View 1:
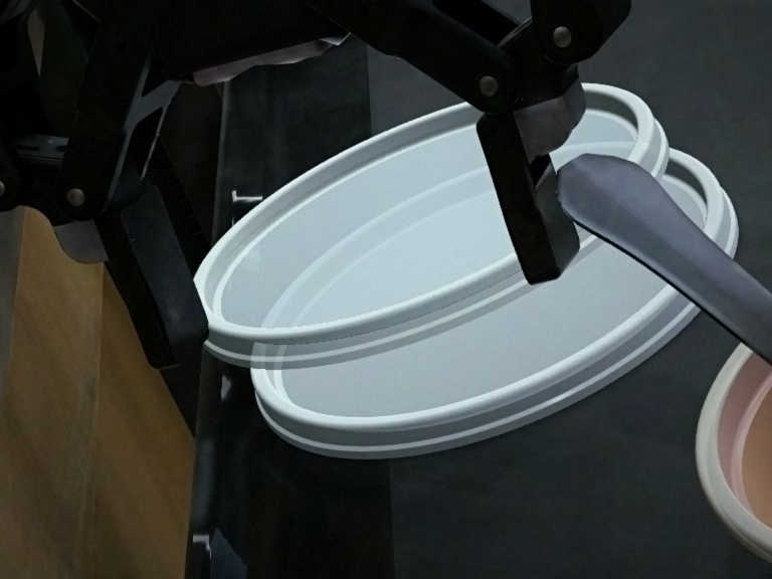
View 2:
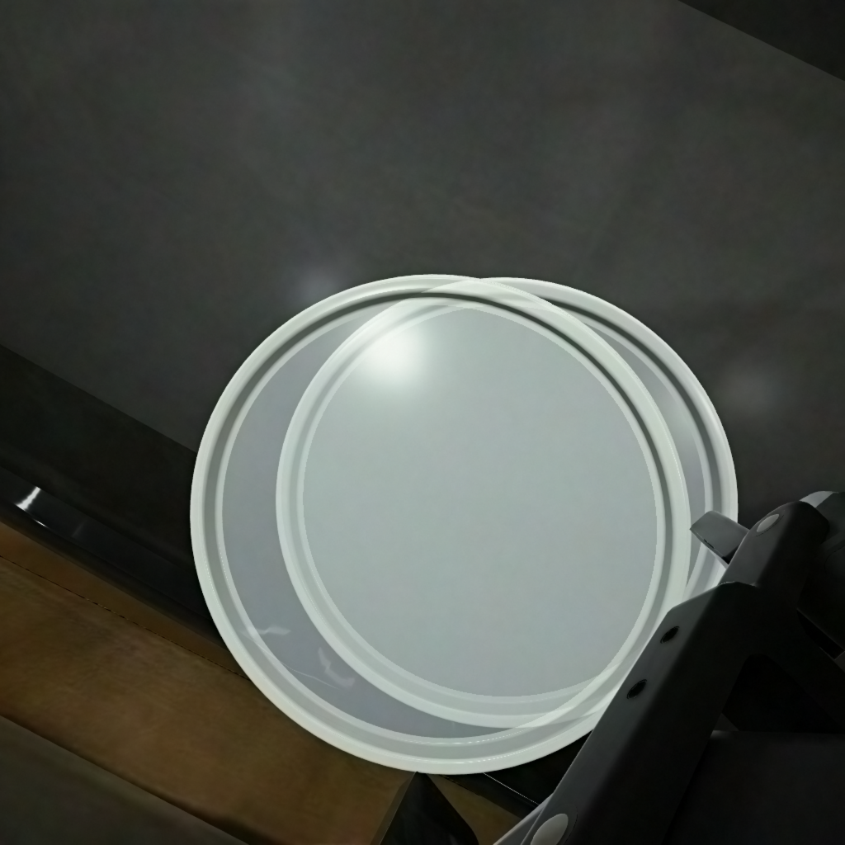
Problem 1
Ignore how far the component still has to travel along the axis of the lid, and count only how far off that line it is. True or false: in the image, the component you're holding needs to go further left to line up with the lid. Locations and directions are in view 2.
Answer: False

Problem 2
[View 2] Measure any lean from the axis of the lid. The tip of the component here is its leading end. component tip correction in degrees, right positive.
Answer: -3.3

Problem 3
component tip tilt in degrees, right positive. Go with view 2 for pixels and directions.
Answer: 3.3

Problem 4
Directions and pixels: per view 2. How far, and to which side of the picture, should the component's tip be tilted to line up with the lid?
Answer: 3.3° to the left

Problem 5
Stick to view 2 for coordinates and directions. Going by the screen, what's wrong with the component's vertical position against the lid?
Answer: It's low

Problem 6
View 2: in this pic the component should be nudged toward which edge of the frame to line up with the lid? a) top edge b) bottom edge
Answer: a

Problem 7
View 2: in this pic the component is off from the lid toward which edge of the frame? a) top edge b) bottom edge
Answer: b

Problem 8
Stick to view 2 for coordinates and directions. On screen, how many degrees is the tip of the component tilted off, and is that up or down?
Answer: 1.6°, down
